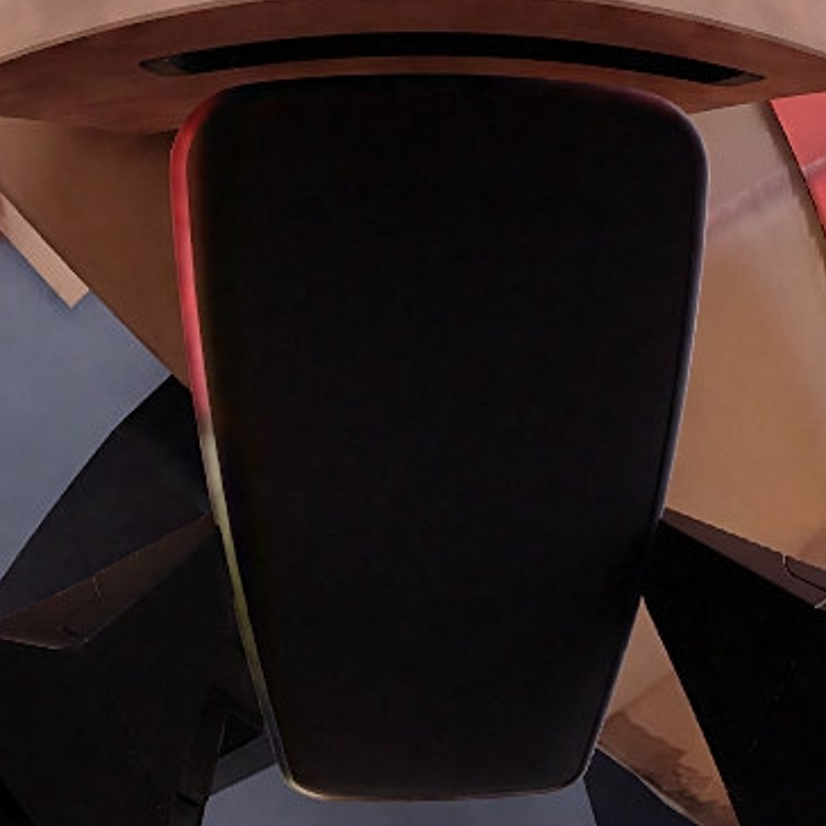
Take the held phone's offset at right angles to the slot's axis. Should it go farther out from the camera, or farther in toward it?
Farther in toward the camera, 4 mm.
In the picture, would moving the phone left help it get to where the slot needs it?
No
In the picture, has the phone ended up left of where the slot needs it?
Yes
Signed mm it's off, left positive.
3 mm
